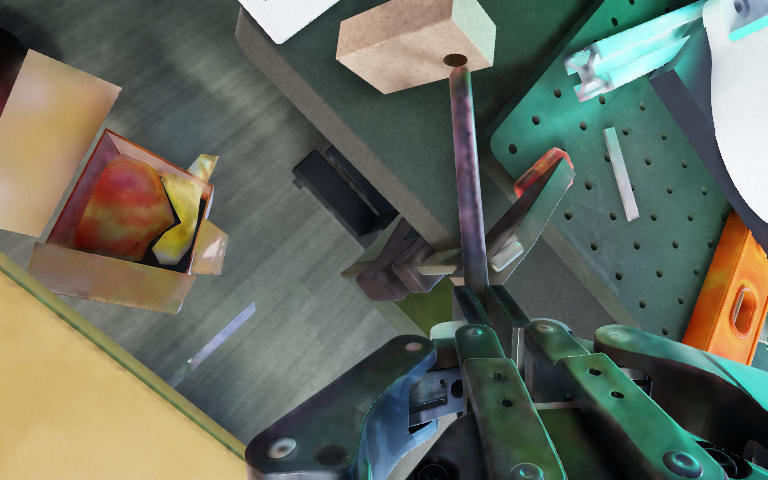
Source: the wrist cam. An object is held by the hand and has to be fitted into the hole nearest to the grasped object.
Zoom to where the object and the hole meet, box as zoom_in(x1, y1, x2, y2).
zoom_in(400, 10, 520, 130)
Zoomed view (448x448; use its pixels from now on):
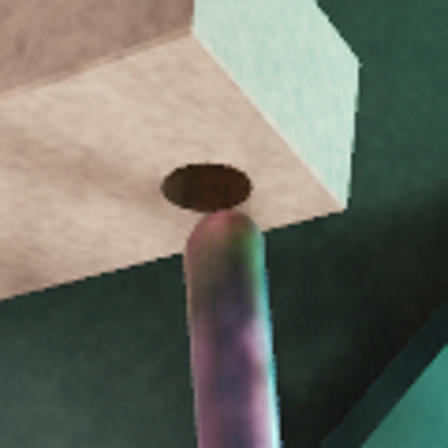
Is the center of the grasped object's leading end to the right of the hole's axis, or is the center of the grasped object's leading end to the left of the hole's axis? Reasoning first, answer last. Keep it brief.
Leading end at (222, 227), hole at (206, 187)
Gap along the axis ≈ 2.3 mm
Pushed straight in, it lands at (224, 209)
Its miss has a component of 19.6 px right
Scale that way ≈ 8.63 px/mm
Offset = 19.6 / 8.63 = 2.3 mm
So: right
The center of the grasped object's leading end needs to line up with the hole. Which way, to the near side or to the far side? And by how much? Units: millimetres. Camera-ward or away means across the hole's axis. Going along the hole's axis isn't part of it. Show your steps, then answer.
Leading end at (222, 227), hole at (206, 187)
Gap along the axis ≈ 2.3 mm
Pushed straight in, it lands at (224, 209)
Its miss has a component of 21.0 px to the far side
Scale that way ≈ 4.75 px/mm
Offset = 21.0 / 4.75 = 4.4 mm
So: near side, 4.4 mm
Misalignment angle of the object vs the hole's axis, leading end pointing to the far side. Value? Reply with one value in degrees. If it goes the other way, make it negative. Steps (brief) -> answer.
If it were straight, the object would be seen about 60° from end-on
It's seen about 57° from end-on
Its back end leans 60 - 57 = 3° to the near side, so its leading end points to the far side
So: 3
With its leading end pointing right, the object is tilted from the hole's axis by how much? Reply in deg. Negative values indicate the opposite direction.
-9
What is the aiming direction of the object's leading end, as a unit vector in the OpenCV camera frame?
[-0.03, -0.97, 0.23]
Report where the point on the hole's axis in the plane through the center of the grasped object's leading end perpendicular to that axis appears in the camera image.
(204, 206)
